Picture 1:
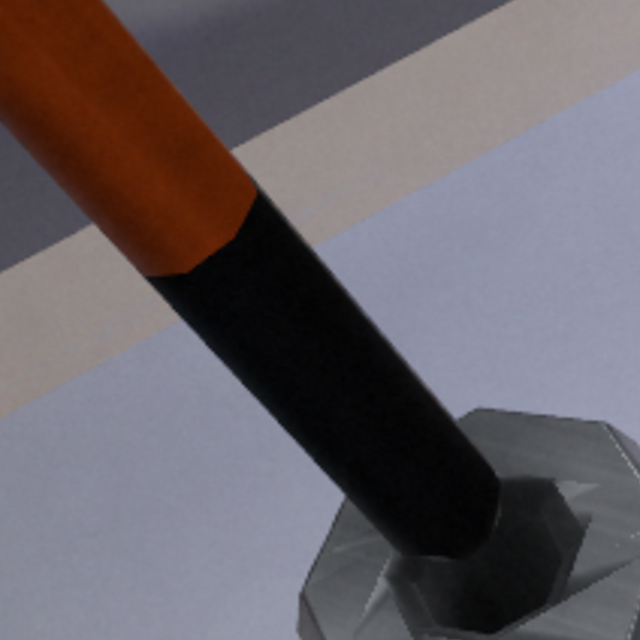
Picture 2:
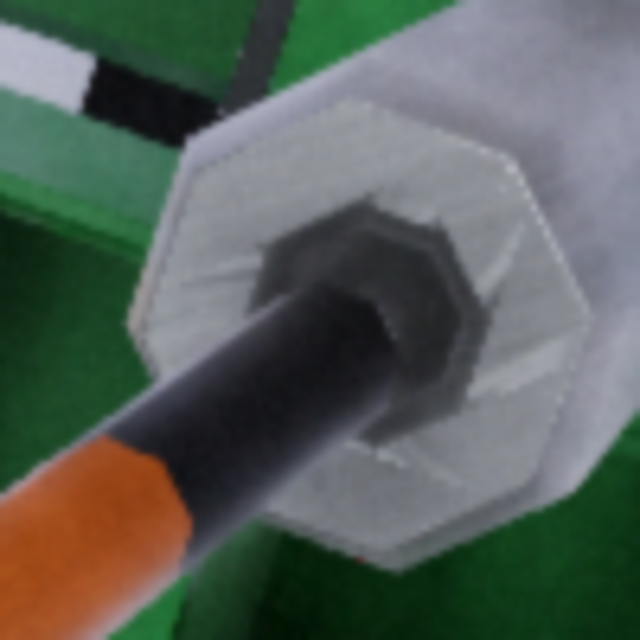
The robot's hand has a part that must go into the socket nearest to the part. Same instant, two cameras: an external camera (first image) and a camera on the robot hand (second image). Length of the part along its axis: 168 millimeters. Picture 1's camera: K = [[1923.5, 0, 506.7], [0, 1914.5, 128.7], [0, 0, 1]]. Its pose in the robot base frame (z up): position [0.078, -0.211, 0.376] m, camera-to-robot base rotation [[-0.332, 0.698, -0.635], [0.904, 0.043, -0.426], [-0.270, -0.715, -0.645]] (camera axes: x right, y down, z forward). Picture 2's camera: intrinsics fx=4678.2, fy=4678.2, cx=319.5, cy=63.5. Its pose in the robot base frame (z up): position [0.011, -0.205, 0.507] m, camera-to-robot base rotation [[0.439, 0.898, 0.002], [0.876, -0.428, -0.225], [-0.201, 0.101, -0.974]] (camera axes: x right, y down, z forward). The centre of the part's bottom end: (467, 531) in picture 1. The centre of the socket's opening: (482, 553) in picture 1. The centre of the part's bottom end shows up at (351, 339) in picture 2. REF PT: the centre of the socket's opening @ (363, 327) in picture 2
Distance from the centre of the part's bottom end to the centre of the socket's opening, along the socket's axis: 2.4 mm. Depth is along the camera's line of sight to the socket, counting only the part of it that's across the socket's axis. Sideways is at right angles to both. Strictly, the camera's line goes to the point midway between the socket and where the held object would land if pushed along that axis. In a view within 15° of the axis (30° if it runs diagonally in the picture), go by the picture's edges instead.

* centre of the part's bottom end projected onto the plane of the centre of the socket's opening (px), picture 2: (361, 331)
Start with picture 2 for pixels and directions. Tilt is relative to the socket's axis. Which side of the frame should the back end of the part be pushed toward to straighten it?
Right
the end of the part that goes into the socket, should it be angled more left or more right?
left
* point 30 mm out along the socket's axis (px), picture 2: (228, 436)
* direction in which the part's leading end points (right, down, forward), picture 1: [0.48, 0.68, 0.55]
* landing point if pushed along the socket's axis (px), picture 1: (478, 554)
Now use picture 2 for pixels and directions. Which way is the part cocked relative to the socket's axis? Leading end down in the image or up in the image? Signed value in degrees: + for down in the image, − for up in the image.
-8
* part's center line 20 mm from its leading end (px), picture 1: (278, 317)
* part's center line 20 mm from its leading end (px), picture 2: (184, 465)
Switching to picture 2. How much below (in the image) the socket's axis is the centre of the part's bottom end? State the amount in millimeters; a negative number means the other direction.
0.2
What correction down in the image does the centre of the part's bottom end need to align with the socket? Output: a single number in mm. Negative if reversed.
-0.2
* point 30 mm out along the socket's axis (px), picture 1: (311, 202)
